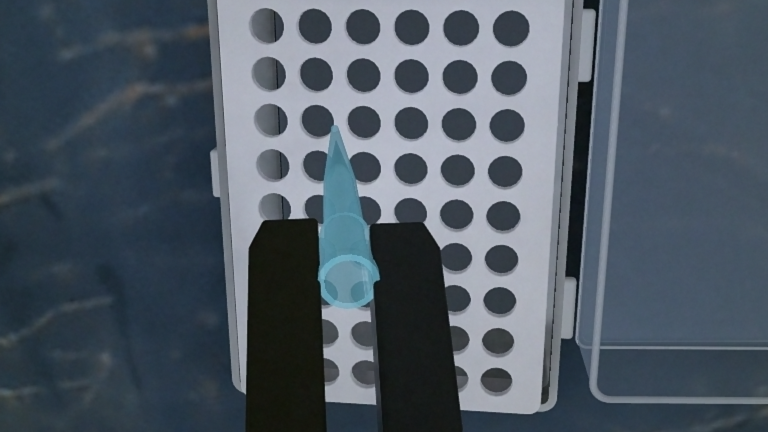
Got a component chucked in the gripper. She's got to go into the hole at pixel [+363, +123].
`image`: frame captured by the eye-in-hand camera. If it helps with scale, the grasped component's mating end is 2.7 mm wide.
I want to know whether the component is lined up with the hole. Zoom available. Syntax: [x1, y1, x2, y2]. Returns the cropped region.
[280, 90, 410, 220]
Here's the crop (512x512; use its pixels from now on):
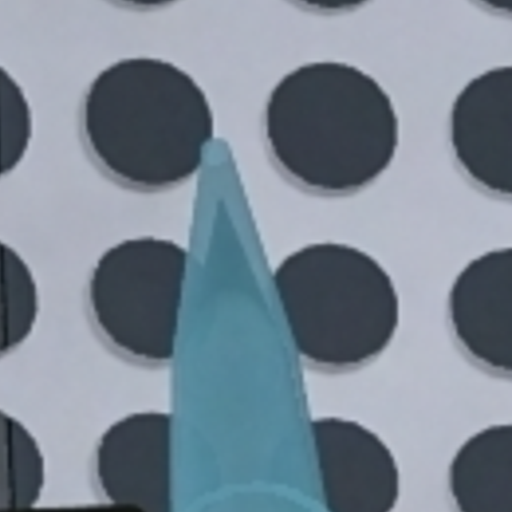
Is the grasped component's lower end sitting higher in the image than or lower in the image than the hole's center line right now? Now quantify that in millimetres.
0.5 mm lower
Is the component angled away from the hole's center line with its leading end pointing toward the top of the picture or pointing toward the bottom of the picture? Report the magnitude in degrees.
6° up
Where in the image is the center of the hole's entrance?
(328, 130)
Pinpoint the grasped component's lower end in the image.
(216, 151)
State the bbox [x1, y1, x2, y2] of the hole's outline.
[261, 62, 396, 197]
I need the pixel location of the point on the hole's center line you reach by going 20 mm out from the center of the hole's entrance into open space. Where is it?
(272, 218)
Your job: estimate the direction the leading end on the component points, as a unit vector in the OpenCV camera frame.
[-0.08, -0.42, 0.90]
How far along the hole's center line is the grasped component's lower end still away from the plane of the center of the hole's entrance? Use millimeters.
3.8 mm
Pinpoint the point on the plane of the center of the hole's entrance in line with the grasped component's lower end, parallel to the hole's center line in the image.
(227, 135)
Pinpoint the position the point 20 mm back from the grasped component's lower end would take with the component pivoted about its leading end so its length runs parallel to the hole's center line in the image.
(146, 242)
